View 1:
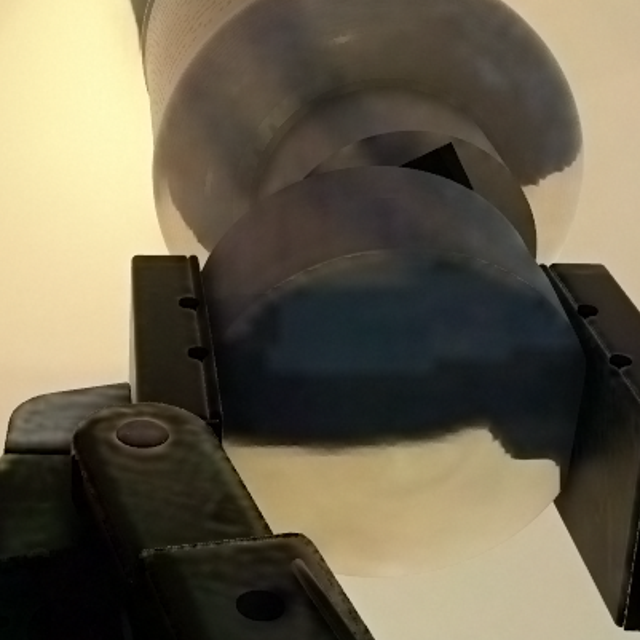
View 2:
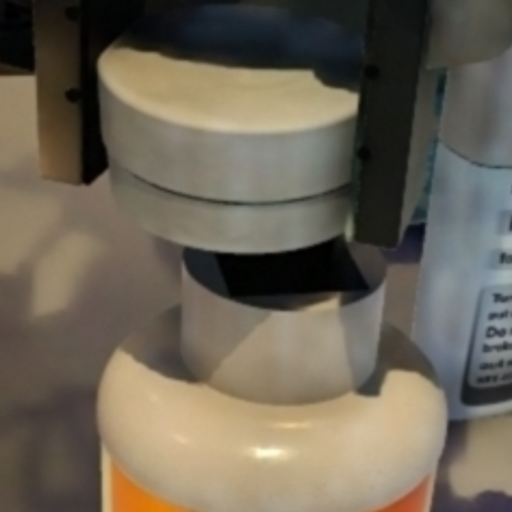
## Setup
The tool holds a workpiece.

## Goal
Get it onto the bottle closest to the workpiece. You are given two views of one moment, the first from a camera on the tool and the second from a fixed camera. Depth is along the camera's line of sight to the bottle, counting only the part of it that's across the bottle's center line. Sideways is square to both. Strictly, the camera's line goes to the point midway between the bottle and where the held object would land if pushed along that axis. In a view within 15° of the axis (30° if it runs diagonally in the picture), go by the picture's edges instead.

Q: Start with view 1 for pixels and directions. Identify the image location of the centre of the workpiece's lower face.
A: [364, 322]
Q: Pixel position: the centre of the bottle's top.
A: [403, 256]
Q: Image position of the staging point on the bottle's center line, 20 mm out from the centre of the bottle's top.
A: [438, 333]
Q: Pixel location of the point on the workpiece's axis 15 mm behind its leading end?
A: [385, 401]
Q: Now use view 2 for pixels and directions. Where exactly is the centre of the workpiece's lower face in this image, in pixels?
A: [244, 180]
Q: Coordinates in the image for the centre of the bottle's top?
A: [286, 259]
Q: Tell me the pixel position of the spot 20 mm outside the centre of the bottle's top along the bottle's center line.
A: [294, 137]
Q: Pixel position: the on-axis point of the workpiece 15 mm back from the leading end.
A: [245, 87]
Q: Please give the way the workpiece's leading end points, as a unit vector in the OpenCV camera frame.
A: [-0.10, 0.78, 0.61]
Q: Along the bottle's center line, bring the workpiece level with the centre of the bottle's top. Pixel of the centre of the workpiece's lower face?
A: [240, 258]
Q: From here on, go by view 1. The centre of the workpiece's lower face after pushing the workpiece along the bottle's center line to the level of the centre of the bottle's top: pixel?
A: [346, 273]
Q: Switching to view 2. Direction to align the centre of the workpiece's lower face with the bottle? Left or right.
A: right
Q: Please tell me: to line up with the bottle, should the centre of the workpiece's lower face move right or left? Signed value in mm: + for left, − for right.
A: -7
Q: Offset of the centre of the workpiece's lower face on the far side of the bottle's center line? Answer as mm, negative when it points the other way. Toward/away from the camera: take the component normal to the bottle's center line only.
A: -1
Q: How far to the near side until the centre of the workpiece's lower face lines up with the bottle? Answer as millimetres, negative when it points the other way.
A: -1
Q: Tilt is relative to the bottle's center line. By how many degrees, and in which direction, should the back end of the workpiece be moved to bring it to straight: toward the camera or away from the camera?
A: 6°, away from the camera
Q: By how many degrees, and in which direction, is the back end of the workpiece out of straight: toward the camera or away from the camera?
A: 6°, toward the camera
